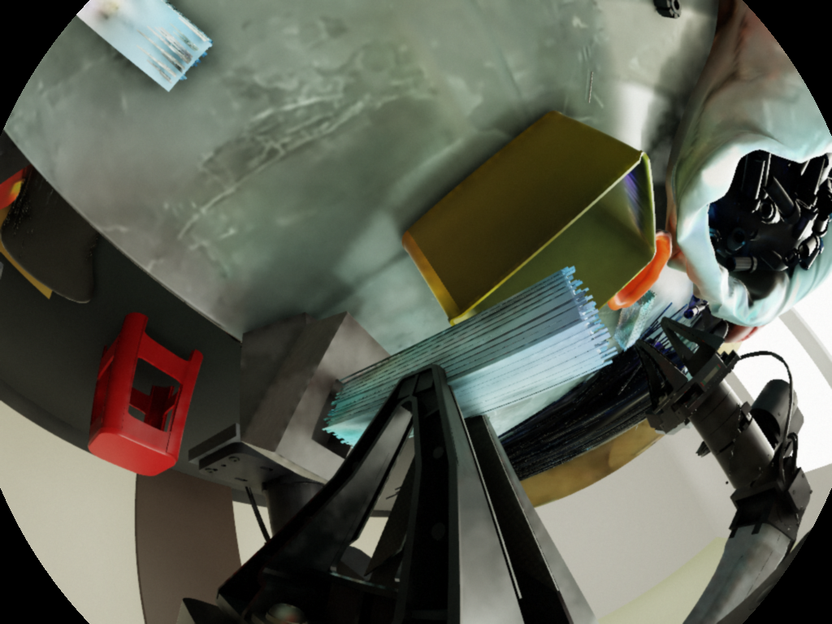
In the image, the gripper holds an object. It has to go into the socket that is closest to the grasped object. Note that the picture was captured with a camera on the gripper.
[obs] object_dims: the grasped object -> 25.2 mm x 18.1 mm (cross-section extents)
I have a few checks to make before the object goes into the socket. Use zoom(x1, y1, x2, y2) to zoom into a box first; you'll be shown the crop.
zoom(250, 90, 630, 470)
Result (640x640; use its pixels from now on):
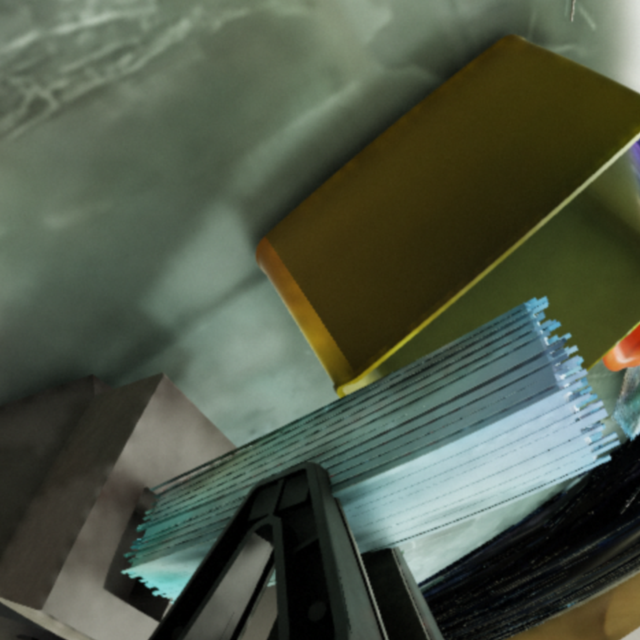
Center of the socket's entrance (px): (152, 555)
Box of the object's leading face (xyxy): [119, 488, 192, 608]
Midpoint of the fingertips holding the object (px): (324, 512)
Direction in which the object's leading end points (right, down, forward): [-0.75, 0.44, 0.49]
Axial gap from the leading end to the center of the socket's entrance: 4.1 mm
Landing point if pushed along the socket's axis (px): (149, 547)

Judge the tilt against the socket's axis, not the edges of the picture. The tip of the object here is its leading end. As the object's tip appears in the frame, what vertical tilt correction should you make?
Tip tilted up

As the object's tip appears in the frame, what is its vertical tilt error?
Tip tilted down

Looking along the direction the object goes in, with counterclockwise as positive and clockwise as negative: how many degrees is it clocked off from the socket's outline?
-5°

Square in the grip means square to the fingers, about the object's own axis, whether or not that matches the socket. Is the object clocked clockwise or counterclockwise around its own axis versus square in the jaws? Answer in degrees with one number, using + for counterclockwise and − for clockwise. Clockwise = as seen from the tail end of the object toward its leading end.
-6

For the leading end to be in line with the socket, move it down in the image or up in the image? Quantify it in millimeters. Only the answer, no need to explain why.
2.0 mm down
